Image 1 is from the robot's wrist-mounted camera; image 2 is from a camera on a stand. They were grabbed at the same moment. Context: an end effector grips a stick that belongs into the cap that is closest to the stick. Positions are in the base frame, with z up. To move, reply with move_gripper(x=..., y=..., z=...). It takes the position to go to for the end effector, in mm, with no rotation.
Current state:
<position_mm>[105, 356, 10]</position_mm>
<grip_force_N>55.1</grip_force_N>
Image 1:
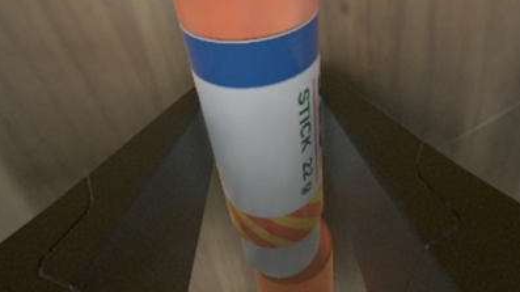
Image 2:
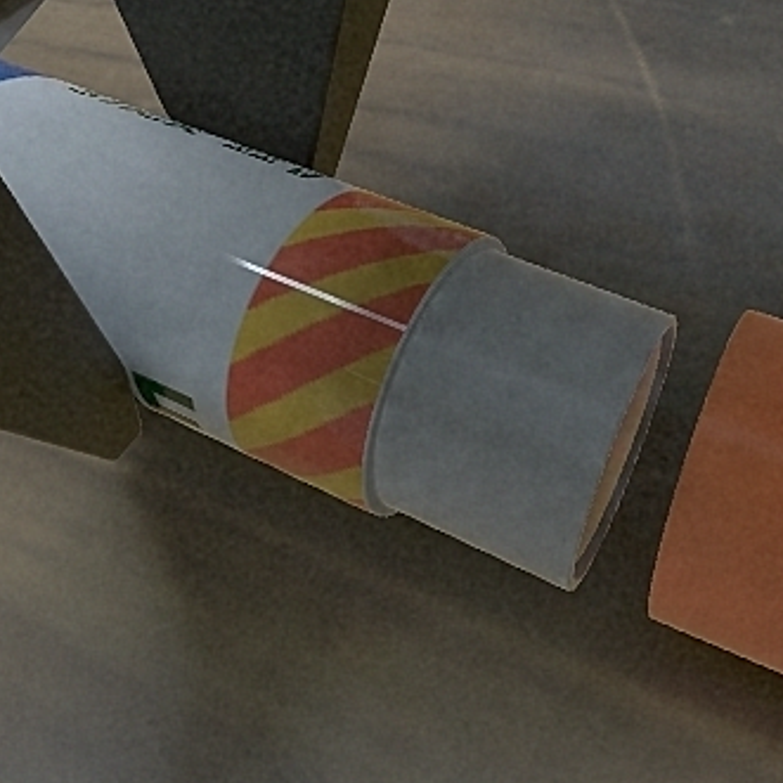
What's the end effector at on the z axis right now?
10
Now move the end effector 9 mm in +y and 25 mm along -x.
move_gripper(x=80, y=365, z=10)
